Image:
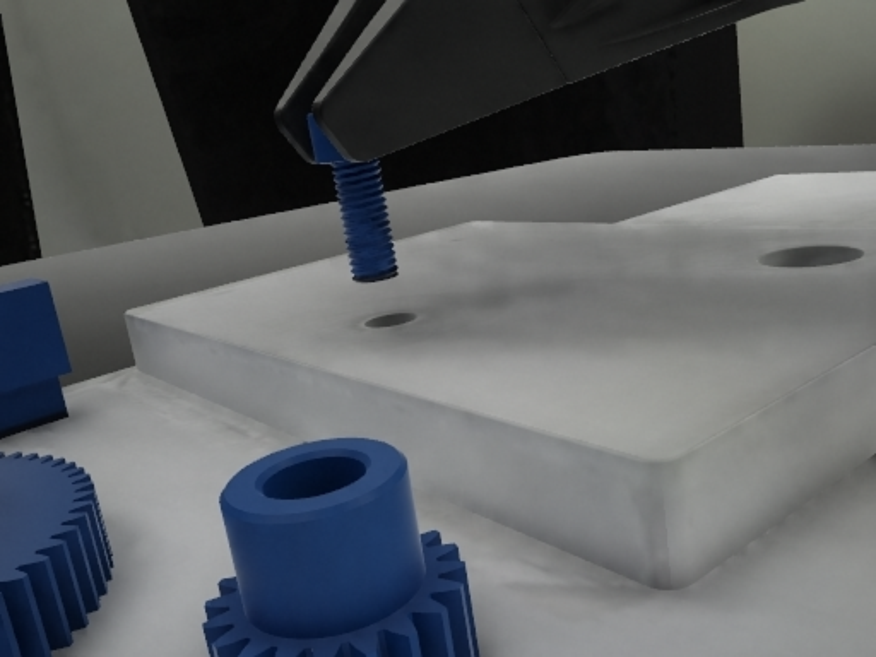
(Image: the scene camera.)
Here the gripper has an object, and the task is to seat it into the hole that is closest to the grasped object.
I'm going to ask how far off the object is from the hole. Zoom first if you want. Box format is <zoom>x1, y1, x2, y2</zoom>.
<zoom>280, 110, 530, 360</zoom>
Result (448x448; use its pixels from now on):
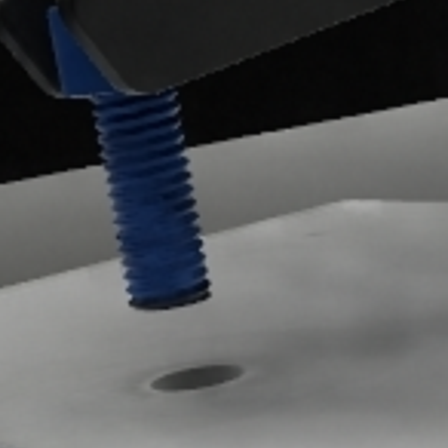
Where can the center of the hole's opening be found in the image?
[197, 376]
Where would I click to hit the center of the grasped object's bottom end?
[171, 301]
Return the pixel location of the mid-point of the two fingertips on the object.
[68, 65]
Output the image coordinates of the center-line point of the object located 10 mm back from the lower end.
[151, 195]
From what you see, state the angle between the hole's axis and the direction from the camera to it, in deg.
77
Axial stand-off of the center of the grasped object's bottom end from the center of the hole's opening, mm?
8.1 mm
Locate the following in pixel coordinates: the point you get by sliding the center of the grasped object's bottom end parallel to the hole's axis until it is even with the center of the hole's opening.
[185, 385]
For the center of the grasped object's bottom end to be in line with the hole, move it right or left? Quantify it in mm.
1.3 mm right
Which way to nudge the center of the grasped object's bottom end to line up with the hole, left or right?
right
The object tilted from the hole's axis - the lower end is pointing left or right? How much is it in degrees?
1° right
